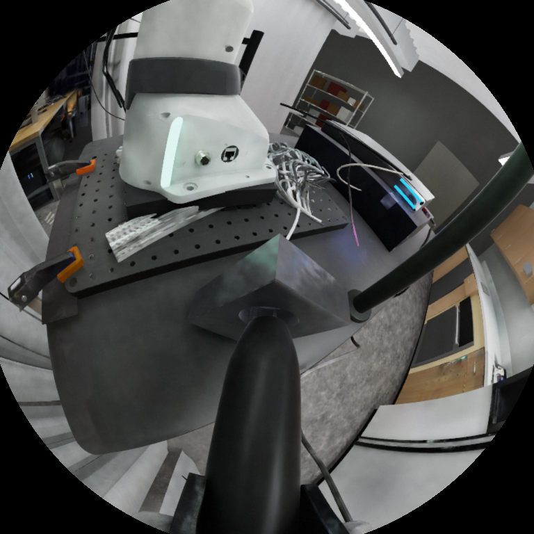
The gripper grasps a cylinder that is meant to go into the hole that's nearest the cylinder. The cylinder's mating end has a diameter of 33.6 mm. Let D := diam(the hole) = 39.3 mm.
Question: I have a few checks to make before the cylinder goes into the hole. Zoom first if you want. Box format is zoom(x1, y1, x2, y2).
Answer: zoom(100, 234, 400, 534)
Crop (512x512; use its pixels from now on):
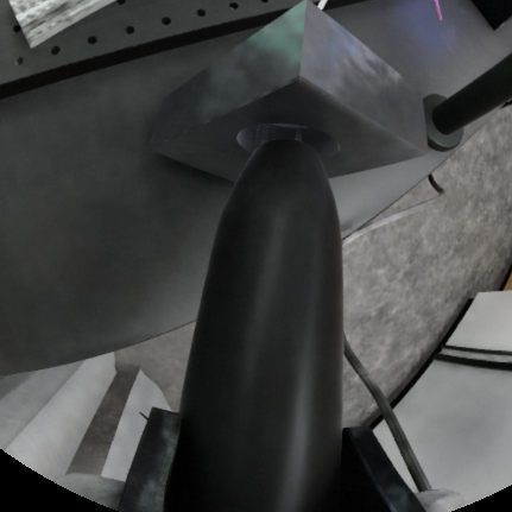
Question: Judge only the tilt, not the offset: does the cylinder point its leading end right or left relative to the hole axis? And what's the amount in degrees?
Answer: 1 deg left
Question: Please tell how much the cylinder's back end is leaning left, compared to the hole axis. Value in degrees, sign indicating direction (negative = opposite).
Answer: -1
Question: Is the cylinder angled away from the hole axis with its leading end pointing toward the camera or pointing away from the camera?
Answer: away
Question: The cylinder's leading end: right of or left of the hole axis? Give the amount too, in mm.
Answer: 0.1 mm left
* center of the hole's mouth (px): [288, 145]
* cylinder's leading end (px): [286, 158]
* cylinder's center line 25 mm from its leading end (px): [280, 215]
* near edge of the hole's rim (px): [290, 124]
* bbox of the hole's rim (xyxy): [236, 123, 339, 162]
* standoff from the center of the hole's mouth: 5.1 mm
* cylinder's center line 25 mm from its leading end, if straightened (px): [279, 223]
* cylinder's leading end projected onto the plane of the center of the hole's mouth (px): [287, 145]
